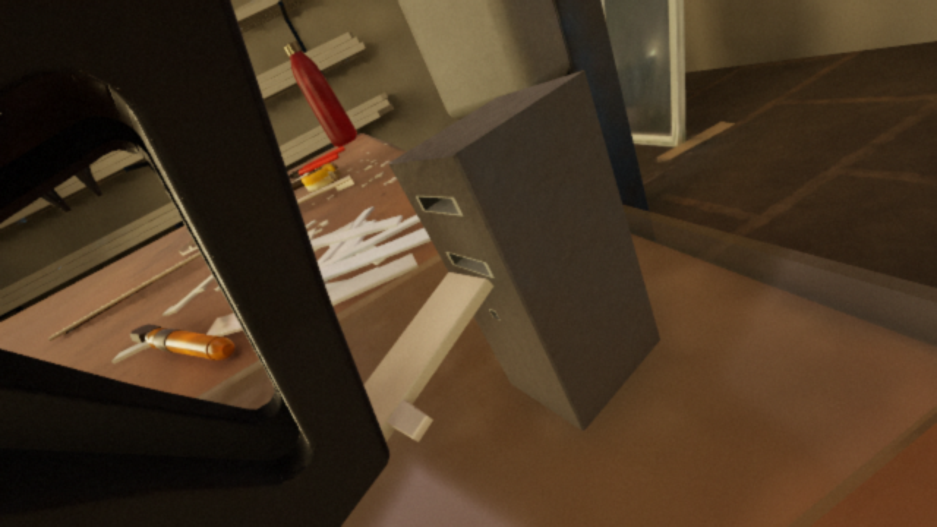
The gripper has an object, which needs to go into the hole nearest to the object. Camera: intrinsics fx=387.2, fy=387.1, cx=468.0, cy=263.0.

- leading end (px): (470, 278)
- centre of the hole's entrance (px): (468, 263)
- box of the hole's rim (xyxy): [448, 252, 490, 276]
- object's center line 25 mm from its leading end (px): (397, 379)
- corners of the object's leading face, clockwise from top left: (449, 270), (486, 278), (493, 286), (455, 277)
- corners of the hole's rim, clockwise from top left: (448, 252), (483, 262), (490, 276), (454, 264)
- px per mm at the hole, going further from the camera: 1.7
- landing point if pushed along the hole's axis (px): (474, 274)
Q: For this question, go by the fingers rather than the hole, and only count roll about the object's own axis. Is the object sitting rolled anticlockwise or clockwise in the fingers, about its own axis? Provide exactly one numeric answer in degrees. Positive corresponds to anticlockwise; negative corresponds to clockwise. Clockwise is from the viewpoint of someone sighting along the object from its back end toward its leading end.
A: +0.6
